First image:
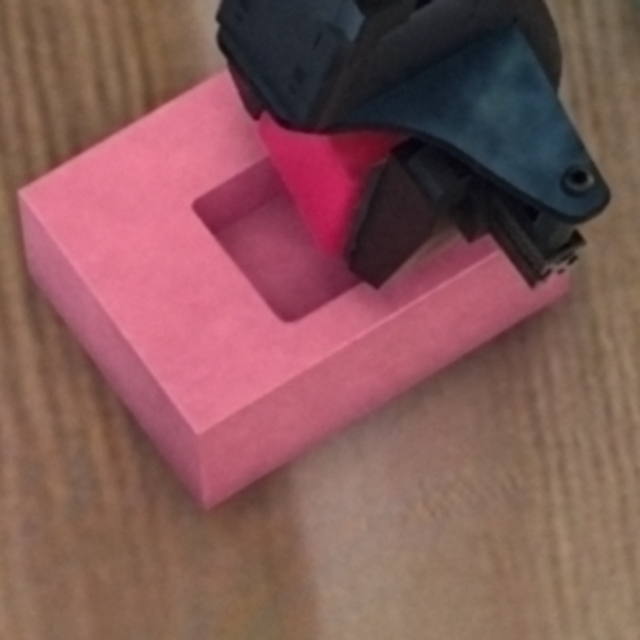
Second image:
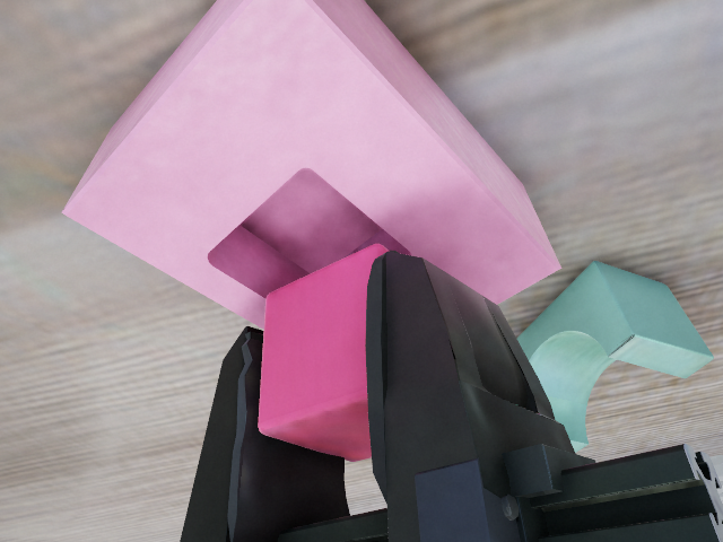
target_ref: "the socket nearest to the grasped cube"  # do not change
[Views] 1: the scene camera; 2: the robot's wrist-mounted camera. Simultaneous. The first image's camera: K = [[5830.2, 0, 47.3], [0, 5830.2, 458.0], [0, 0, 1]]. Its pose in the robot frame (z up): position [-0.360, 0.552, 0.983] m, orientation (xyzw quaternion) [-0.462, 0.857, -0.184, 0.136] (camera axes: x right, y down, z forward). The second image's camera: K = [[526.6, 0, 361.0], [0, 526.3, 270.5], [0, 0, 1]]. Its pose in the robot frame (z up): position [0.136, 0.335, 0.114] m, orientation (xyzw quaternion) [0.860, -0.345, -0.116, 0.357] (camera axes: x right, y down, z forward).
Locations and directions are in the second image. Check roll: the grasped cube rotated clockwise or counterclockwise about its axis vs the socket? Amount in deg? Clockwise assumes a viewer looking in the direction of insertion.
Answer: clockwise, 7 deg
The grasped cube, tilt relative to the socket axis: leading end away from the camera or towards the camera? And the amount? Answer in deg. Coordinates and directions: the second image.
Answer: towards, 12 deg
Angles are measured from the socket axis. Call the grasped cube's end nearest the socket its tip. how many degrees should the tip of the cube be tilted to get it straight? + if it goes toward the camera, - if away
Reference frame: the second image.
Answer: -12°
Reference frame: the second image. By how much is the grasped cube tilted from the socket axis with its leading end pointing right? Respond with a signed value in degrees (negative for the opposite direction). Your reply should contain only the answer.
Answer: -1
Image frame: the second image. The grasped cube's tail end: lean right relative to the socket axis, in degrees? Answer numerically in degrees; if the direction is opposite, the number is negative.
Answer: 1
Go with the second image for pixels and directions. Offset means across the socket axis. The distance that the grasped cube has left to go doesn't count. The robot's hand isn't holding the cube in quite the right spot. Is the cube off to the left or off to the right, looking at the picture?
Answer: It's off to the right.
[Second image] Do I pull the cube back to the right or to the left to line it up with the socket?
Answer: left
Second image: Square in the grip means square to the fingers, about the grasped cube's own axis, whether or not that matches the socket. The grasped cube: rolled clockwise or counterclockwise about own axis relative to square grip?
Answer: clockwise
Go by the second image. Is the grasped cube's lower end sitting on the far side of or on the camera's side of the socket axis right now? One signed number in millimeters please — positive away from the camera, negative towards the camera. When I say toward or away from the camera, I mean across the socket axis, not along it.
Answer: 7.8
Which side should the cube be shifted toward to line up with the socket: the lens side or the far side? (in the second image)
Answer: the lens side
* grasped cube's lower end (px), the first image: (360, 168)
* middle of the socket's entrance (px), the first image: (310, 221)
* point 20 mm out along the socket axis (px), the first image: (307, 169)
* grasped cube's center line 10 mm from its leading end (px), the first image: (371, 144)
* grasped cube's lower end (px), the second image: (360, 298)
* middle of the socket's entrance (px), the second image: (311, 258)
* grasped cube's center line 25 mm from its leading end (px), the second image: (367, 412)
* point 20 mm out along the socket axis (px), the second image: (309, 333)
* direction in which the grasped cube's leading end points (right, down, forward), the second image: [-0.05, -0.83, 0.56]
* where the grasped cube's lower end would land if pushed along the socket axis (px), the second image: (359, 284)
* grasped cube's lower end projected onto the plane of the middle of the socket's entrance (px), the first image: (361, 179)
